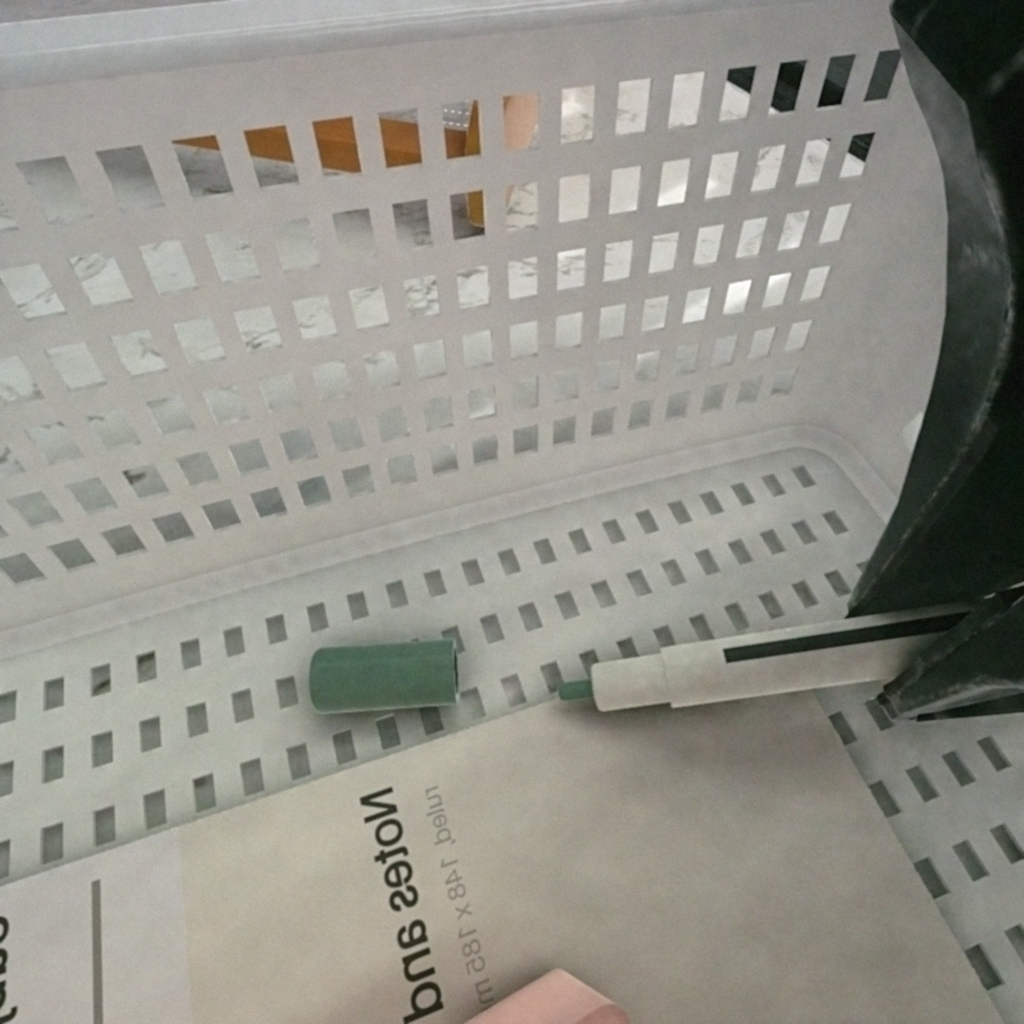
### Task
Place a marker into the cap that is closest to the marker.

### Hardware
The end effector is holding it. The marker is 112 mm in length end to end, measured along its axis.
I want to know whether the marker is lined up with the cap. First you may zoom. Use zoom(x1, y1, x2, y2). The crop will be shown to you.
zoom(350, 530, 660, 840)
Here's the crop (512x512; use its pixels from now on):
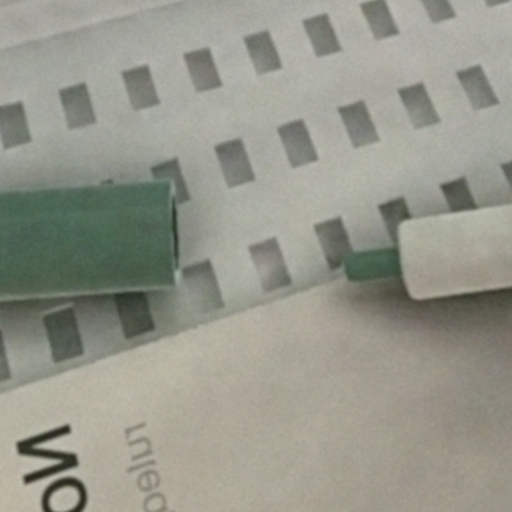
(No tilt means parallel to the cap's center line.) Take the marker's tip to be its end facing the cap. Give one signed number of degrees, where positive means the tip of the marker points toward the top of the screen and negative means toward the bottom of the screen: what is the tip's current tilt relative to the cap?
-4
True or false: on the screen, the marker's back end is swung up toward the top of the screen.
True
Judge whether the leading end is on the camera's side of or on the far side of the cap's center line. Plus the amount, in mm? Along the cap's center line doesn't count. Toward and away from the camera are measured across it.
Hard to tell from this view: probably between 7.0 mm to the camera's side and 6.0 mm to the far side. I'd look again from closer, or from another side.
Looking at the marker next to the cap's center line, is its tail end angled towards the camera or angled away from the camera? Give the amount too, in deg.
14° towards
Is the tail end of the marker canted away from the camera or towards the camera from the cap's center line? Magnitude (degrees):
14° towards
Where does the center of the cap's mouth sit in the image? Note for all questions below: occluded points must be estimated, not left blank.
[174, 232]
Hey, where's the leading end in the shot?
[343, 269]
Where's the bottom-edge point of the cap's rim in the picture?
[176, 273]
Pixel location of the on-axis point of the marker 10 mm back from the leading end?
[419, 258]
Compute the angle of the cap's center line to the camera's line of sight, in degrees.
86
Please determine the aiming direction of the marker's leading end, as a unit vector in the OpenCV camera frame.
[-0.96, 0.19, 0.18]
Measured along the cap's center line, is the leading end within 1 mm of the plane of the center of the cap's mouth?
No
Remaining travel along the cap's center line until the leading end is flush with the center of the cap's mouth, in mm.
21.5 mm
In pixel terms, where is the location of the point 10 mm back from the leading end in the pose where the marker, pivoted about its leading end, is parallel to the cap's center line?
[419, 263]
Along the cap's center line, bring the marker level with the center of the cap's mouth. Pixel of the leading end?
[177, 281]
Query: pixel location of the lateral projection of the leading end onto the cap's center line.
[339, 220]
